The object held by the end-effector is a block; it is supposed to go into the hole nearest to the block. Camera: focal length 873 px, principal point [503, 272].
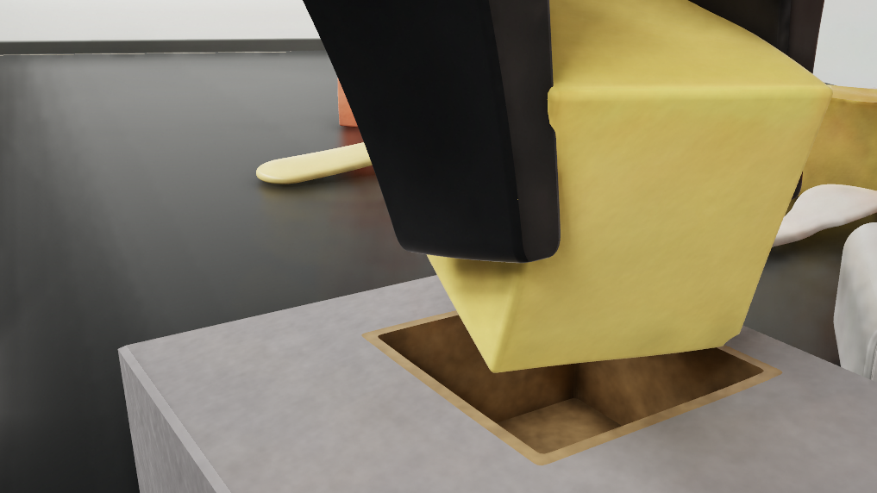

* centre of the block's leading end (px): [561, 276]
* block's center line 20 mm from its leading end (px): [598, 144]
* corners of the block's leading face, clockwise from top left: [401, 211], [612, 201], [737, 347], [490, 380]
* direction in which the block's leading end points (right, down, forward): [-0.19, 0.80, 0.56]
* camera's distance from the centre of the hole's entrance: 12.3 cm
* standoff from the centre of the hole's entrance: 12 mm
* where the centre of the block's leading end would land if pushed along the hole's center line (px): [558, 354]

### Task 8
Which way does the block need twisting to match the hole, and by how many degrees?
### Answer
Counterclockwise, 12°

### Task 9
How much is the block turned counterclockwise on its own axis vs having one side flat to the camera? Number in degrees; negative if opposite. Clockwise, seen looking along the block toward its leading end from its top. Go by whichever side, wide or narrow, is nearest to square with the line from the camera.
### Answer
34

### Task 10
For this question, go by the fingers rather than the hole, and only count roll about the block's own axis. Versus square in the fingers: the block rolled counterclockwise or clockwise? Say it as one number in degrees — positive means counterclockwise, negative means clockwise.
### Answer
-13

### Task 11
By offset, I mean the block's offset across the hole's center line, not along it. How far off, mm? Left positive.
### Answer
1 mm

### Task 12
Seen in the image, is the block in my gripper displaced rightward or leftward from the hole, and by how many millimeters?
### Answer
Leftward, 1 mm

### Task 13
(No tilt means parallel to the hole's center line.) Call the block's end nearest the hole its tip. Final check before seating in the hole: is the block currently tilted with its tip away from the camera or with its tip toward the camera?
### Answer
It is tilted with its tip 14° away from the camera.

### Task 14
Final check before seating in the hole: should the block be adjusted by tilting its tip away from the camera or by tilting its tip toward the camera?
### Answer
It should be adjusted by tilting its tip 14° toward the camera.
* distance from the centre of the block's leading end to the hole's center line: 1 mm
